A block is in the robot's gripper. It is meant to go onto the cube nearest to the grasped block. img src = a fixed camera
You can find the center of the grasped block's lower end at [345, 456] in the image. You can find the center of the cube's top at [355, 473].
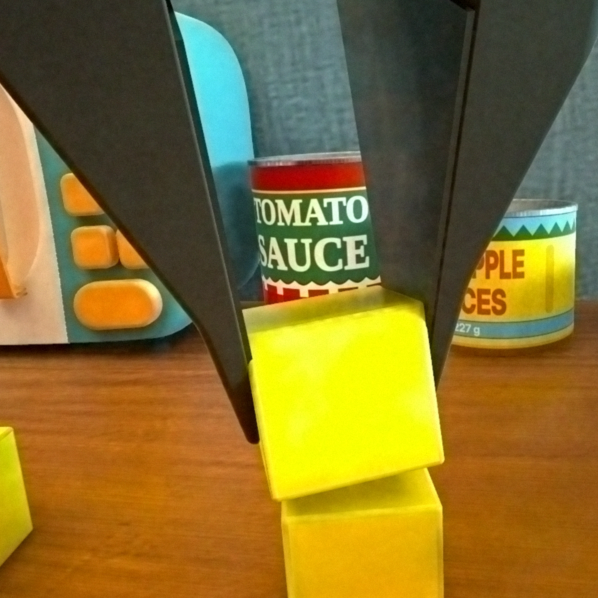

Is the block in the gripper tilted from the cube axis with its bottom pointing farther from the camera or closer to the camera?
Closer

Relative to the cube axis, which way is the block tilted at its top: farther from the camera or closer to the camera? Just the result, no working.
Farther

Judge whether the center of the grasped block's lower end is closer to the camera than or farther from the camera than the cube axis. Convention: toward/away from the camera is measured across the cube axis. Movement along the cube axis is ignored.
Closer

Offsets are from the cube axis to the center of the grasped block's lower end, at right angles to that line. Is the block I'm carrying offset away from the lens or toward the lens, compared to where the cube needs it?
It's offset toward the lens.

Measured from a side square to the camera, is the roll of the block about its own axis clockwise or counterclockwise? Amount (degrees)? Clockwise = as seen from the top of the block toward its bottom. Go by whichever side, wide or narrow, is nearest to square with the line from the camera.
8.4 degrees counterclockwise

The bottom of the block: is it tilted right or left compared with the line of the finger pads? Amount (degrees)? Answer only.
0.3 degrees right

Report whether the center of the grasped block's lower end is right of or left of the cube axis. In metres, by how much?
0.0018 m left

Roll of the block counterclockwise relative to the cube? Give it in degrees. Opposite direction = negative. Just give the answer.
7.8

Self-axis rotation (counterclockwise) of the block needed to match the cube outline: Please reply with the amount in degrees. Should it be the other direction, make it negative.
-7.8

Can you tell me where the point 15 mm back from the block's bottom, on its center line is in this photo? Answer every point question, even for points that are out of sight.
[332, 380]

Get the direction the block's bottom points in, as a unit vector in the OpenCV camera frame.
[0.15, 0.97, 0.18]

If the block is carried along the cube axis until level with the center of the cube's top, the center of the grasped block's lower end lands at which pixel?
[346, 482]

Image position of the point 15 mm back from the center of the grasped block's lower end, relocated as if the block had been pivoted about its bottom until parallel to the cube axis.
[340, 382]

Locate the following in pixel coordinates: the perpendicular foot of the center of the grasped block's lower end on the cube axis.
[353, 448]

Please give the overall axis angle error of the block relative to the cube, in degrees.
7.7

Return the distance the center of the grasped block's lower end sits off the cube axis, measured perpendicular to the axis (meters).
0.0037
